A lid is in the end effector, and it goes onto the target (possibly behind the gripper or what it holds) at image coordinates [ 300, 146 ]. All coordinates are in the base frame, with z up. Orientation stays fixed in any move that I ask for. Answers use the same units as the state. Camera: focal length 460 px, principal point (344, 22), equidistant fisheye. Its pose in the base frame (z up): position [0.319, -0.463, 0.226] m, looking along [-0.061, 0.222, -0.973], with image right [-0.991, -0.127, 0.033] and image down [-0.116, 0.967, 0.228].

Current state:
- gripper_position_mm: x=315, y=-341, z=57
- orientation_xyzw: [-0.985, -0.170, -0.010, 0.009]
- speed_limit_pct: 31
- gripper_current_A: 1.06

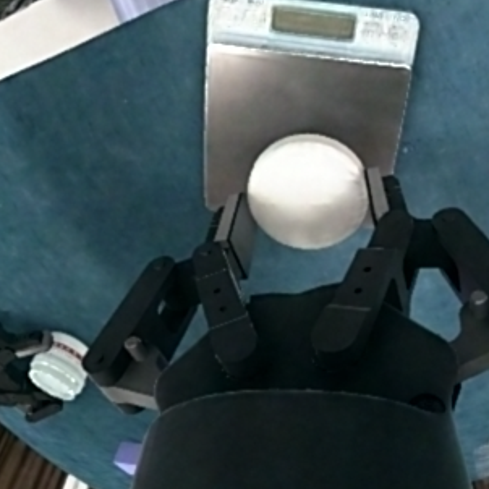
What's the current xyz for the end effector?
x=315, y=-341, z=57
